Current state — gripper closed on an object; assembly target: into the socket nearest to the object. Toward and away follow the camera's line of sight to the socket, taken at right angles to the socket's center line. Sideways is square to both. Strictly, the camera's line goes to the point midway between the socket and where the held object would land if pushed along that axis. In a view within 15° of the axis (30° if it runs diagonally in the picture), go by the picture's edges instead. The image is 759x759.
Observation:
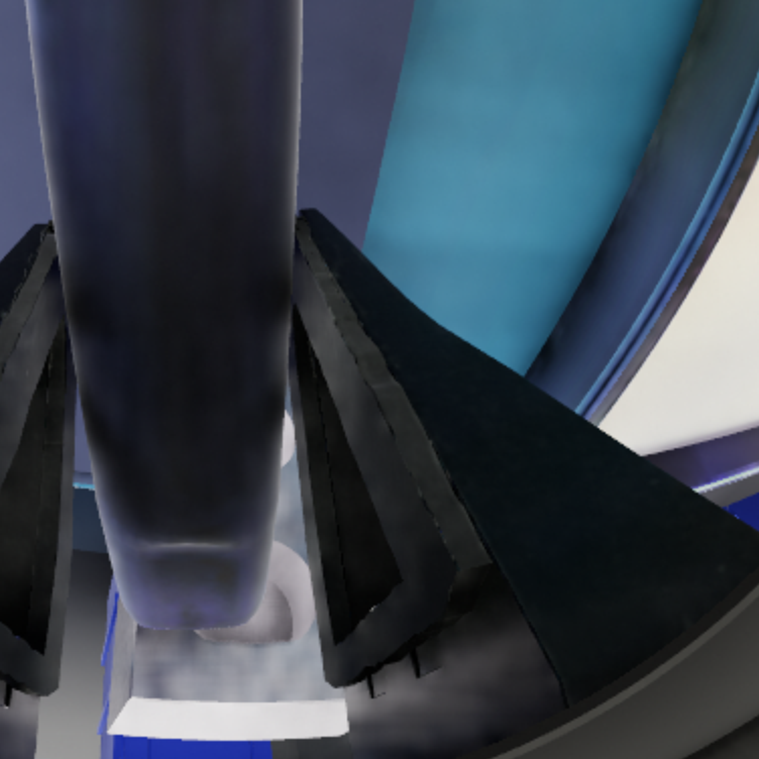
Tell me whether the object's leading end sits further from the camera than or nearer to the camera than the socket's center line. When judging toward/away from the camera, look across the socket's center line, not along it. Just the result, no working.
nearer
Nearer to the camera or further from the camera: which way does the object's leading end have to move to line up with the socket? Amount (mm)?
further, 8.0 mm
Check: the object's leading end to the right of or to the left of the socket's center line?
left
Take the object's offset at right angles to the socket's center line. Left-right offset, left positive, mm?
12.9 mm
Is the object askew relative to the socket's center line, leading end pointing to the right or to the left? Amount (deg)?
right, 12°
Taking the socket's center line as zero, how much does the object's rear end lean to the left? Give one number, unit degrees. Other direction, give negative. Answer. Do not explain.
+12
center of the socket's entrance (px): [249, 591]
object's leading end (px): [192, 579]
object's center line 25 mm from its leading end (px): [189, 528]
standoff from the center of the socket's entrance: 7.9 mm
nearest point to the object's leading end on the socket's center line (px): [258, 578]
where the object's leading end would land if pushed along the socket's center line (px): [185, 592]
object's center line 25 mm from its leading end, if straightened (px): [218, 530]
